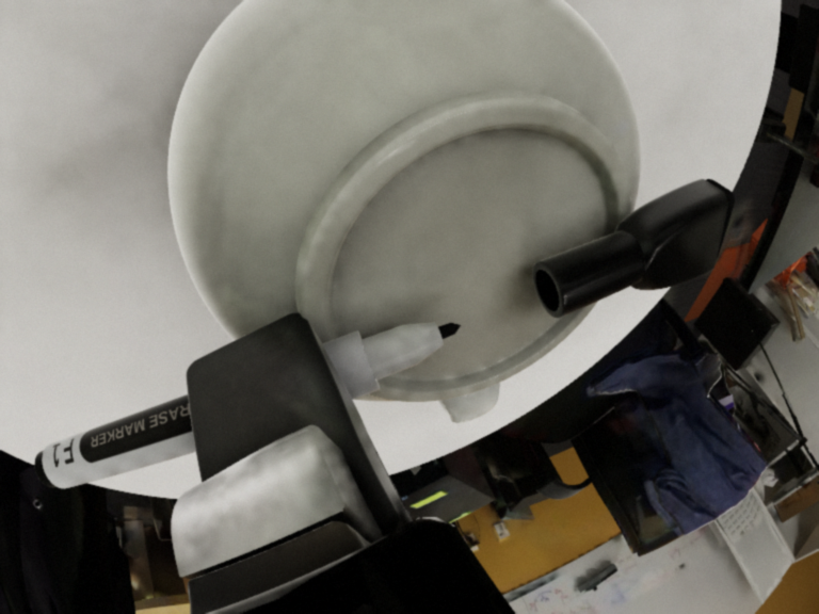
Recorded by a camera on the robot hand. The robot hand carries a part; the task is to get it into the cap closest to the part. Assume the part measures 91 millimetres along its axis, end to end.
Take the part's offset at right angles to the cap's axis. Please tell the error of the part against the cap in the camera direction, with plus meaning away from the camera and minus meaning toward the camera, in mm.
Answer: +3 mm
